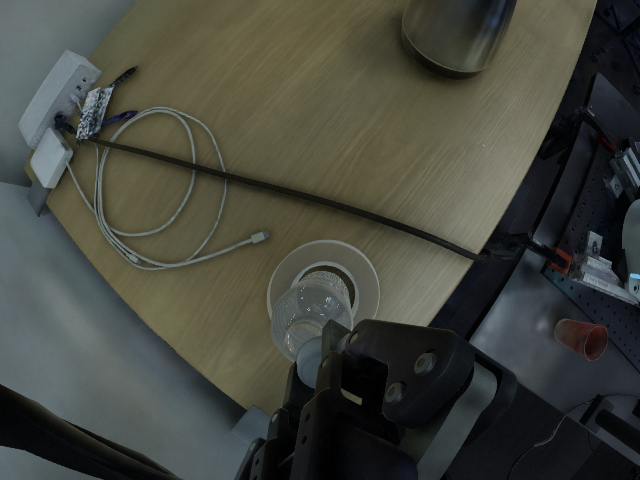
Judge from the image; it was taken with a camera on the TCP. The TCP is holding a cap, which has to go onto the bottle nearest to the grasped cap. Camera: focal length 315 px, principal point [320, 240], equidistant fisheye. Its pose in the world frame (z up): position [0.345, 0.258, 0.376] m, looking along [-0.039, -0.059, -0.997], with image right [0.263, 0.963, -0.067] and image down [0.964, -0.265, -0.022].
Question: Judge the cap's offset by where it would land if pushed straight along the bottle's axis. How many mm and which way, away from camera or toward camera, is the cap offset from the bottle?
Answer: 4.2 mm toward the camera.
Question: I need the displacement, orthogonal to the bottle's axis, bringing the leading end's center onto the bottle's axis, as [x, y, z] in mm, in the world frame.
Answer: [-2.6, -13.0, 0.0]
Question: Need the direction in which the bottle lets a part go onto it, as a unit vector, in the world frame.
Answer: [0.00, 0.00, -1.00]
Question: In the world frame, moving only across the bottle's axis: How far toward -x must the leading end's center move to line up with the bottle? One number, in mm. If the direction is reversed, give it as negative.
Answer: 2.6
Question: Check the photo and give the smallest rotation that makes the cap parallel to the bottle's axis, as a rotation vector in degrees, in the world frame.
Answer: [1, -17, 0]
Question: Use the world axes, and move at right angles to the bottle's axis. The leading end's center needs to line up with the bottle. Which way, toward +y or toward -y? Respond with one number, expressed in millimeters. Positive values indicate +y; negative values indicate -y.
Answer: -13.0
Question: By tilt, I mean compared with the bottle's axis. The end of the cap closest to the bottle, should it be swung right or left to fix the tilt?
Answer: It should be swung right.
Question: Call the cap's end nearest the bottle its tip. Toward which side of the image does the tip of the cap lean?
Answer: Left
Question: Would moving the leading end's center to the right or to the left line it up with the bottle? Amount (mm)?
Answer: 12.6 mm left
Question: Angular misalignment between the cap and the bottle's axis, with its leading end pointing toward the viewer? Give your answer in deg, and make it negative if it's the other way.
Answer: 14.0
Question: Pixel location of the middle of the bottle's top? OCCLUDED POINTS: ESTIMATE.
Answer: [304, 343]
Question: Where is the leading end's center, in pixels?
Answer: [323, 357]
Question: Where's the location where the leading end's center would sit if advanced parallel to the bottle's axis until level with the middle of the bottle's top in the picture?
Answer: [325, 342]
